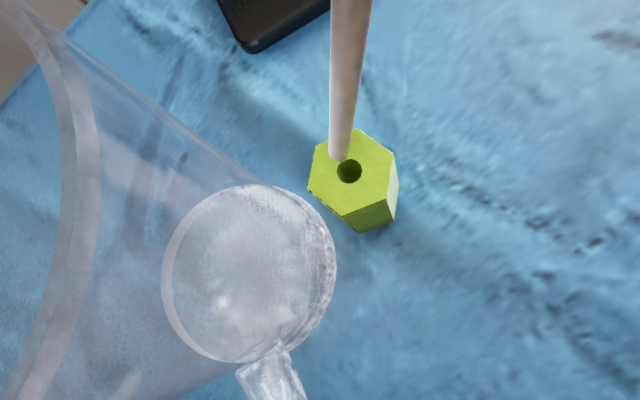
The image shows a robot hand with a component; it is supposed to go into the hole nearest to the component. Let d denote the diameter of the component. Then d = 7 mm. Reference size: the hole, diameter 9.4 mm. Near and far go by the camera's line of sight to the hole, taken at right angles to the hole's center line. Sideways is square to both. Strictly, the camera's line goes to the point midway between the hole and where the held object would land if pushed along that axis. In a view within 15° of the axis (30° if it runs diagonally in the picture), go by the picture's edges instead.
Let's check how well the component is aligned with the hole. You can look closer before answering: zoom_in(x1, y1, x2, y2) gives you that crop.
zoom_in(280, 110, 380, 210)
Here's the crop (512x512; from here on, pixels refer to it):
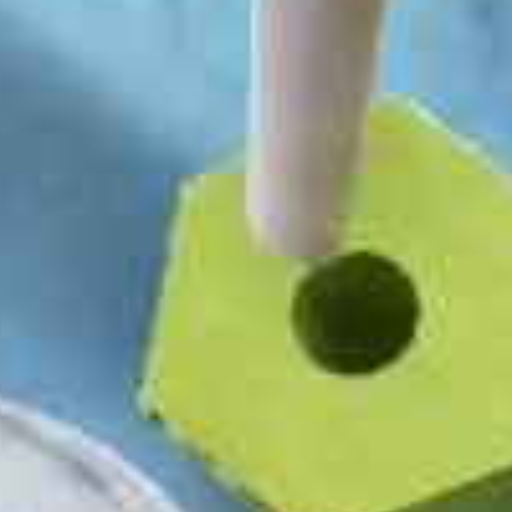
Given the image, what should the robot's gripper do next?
Tilt the component's top 11 degrees to the left and 6 degrees further from the camera, pivoting on its leading end. Shift the component 4.2 mm nearer to the camera. Then guide it straight in.
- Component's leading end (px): (300, 217)
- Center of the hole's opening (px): (354, 313)
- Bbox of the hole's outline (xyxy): [290, 251, 419, 376]
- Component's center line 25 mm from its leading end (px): (314, 66)
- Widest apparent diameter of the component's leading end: 104 px
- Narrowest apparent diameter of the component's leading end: 98 px
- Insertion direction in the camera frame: [0.23, 0.21, 0.95]
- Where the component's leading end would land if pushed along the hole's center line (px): (328, 264)
